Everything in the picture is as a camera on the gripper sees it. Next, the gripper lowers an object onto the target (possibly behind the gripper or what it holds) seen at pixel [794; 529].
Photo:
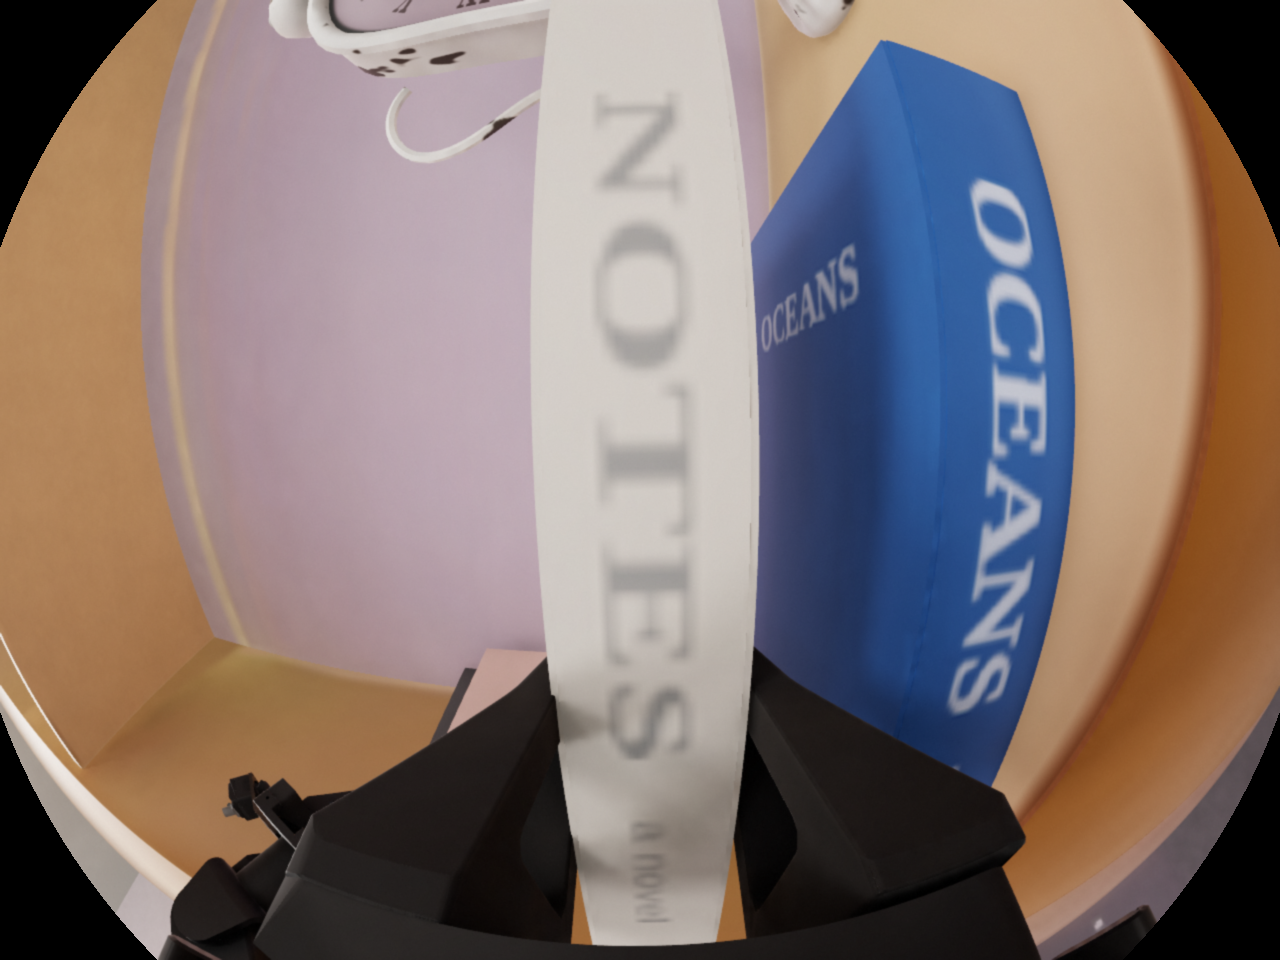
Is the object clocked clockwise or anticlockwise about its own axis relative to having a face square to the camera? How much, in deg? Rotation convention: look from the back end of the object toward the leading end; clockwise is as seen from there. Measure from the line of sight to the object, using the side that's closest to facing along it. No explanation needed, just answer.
clockwise, 12°

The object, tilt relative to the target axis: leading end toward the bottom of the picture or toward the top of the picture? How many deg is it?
up, 1°

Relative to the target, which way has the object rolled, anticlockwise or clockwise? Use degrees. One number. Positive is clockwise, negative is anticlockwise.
-1

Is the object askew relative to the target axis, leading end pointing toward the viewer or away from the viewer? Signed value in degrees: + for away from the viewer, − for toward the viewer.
-1

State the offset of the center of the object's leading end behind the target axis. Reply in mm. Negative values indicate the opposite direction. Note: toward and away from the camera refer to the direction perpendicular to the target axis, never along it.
-6.7

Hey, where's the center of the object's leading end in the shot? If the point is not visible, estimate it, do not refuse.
(696, 521)

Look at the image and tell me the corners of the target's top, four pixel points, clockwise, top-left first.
(880, 37), (806, 948), (731, 703), (742, 255)

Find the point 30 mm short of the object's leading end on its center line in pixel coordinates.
(601, 523)

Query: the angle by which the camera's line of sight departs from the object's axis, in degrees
84°

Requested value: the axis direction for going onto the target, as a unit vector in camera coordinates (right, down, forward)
[1.00, 0.00, 0.00]

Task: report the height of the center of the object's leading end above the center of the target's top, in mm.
35.0 mm

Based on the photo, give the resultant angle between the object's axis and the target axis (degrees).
1°
